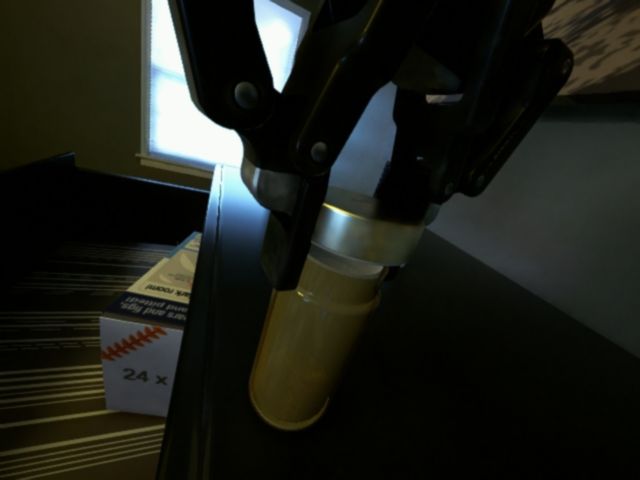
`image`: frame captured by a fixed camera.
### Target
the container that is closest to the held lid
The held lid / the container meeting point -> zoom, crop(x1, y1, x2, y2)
crop(230, 160, 440, 370)
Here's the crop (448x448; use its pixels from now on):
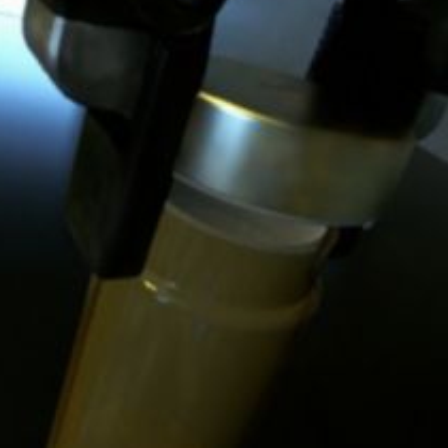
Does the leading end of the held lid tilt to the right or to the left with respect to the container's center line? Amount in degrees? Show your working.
Leading end at (257, 161)
10 mm back along its center line: (275, 106)
If it were straight, that would be at (277, 107)
The difference has a component of 2.2 px to the left
At about 6.07 px/mm, that's 2.2 / 6.07 = 0.4 mm
Its tail end leans asin(0.4 / 10) = 2° that way, so its leading end points to the right
=> 2 degrees right
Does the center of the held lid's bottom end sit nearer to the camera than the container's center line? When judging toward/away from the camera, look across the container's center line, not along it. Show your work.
Leading end at (257, 161), container at (218, 241)
Gap along the axis ≈ 19.2 mm
Pushed straight on, it lands at (222, 252)
Its miss has a component of 8.8 px nearer to the camera
Scale that way ≈ 2.58 px/mm
Offset = 8.8 / 2.58 = 3.4 mm
=> yes
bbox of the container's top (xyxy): [113, 187, 321, 316]
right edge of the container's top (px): (322, 281)
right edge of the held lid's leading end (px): (383, 203)
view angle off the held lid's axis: 73 degrees
